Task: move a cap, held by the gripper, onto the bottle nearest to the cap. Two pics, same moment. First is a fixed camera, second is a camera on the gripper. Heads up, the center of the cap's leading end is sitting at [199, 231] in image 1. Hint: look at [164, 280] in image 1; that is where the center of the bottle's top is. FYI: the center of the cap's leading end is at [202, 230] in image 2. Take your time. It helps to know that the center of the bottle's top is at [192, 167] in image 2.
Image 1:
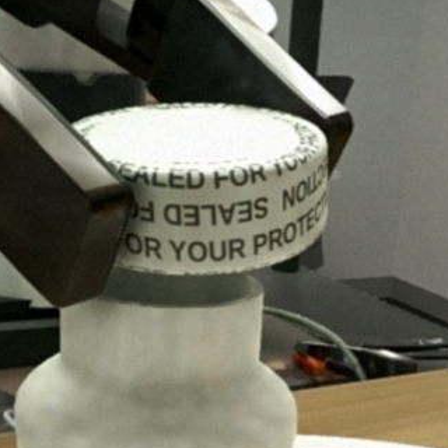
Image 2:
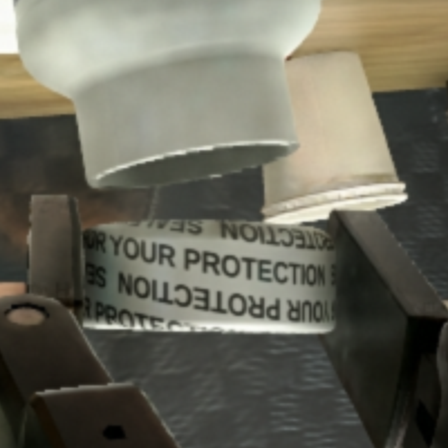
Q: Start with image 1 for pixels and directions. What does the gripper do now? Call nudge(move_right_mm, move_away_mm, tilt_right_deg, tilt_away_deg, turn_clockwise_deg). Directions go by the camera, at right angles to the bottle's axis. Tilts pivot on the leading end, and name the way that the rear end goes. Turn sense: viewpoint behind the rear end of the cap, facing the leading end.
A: nudge(-5.2, 3.8, 6, 8, 0)
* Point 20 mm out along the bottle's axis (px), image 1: [168, 153]
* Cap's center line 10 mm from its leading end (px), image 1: [195, 167]
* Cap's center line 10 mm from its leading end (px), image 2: [202, 295]
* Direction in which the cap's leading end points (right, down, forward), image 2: [0.02, -0.99, 0.12]
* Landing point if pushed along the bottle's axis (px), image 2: [192, 173]
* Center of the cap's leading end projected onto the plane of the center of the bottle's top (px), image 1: [196, 288]

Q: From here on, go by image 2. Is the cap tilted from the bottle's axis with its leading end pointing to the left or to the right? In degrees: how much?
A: 10 degrees right
